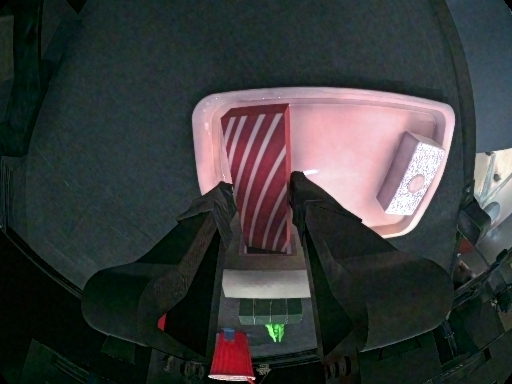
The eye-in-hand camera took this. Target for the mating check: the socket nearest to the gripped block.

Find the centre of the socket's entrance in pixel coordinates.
[267, 244]

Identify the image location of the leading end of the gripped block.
[267, 242]

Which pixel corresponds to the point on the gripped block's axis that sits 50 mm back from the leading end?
[259, 168]

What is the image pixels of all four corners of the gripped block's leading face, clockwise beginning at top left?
[250, 232], [290, 237], [286, 252], [245, 246]

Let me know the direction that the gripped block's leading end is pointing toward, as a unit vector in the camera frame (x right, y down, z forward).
[0.11, 0.78, 0.61]

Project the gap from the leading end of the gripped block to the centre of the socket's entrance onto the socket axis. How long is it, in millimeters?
2 mm

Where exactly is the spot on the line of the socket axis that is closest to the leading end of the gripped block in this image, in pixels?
[267, 242]

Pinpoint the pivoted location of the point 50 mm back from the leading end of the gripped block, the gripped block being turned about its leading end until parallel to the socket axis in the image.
[271, 166]

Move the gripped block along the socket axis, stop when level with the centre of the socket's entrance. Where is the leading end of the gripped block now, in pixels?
[267, 244]

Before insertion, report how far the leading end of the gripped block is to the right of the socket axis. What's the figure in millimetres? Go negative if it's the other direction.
0

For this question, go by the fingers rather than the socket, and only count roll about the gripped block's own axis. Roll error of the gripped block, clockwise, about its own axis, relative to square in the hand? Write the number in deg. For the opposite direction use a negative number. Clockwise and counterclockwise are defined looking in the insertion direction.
15

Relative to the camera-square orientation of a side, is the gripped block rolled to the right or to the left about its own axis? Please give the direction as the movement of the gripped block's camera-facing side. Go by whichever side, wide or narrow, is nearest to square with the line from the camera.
Left

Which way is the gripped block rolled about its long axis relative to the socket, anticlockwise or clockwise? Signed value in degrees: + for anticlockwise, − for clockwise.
-15

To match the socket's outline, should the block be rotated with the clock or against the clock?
against

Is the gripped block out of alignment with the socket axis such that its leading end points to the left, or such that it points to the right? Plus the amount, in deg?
Right, 6°

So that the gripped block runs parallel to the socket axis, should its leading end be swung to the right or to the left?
Left

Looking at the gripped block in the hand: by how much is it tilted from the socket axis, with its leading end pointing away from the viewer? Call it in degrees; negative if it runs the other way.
3

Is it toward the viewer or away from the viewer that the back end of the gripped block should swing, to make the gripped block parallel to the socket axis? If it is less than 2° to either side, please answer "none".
Away
